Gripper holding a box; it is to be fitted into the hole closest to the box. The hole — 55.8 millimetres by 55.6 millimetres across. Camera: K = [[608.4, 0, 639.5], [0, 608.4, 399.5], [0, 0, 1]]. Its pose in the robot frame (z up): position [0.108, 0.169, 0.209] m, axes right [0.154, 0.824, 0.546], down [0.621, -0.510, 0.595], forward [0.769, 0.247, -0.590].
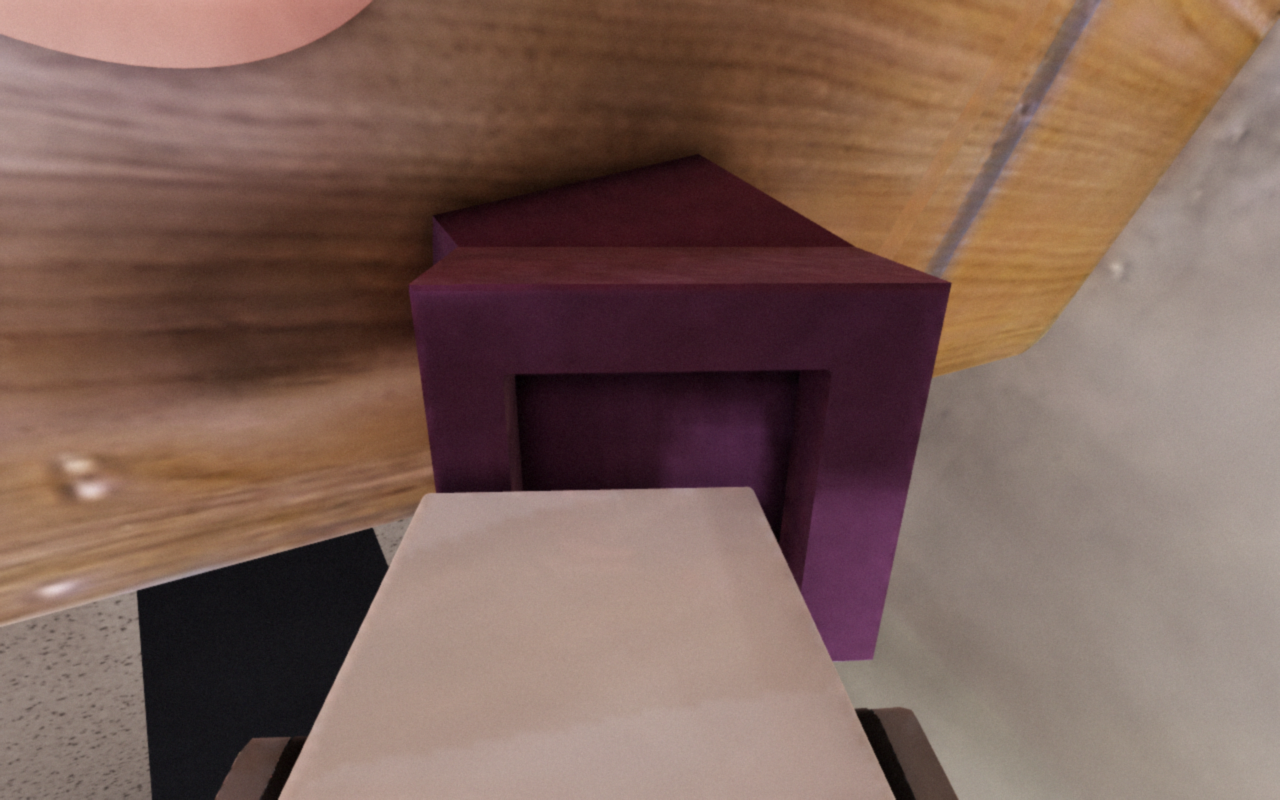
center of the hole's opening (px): [665, 513]
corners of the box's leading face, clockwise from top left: [422, 491], [753, 484], [728, 716], [456, 729]
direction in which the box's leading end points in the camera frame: [-0.07, -0.39, 0.92]
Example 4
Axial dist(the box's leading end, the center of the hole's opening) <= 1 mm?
no
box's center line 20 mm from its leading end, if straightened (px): [594, 713]
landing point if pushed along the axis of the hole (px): [592, 577]
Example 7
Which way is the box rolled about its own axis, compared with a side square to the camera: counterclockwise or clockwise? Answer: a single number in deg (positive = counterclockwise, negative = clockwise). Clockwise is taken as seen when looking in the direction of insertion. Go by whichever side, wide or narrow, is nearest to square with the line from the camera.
1
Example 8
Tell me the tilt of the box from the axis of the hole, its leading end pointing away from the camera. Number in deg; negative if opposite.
0
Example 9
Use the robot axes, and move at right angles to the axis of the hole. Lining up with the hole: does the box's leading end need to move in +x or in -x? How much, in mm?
9.2 mm -x
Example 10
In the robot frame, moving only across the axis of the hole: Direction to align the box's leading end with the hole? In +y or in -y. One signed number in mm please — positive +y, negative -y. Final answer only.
17.0
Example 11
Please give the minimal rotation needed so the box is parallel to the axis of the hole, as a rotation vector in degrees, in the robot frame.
[0, 0, 0]
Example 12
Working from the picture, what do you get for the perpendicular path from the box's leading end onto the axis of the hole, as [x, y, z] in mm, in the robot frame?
[-9.2, 17.0, 2.3]
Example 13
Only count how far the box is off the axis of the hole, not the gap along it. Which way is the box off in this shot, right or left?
It's off to the left.
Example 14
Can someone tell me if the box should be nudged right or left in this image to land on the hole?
It should be nudged right.
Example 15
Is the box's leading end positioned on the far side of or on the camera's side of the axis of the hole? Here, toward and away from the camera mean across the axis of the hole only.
far side
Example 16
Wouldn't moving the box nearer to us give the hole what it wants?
Yes
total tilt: 1°
